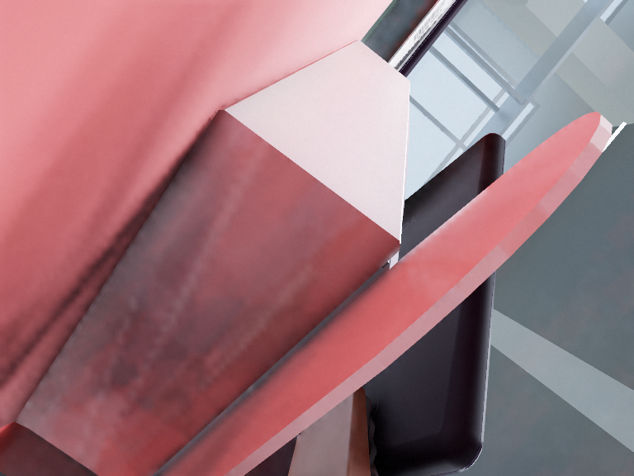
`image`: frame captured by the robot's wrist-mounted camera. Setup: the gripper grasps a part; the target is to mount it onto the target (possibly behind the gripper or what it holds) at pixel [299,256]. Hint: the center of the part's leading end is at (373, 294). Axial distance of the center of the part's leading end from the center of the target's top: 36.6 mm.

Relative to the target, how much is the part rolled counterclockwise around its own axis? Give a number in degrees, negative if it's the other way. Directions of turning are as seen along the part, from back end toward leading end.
15.5

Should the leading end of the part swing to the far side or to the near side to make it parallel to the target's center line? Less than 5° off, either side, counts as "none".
none

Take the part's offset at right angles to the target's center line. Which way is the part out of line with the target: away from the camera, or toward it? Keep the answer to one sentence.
It is out of line away from the camera.

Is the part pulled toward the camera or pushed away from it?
pushed
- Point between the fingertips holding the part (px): (355, 434)
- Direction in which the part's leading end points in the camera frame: [-0.77, -0.62, -0.16]
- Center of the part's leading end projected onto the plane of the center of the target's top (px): (306, 240)
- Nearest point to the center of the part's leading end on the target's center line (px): (372, 314)
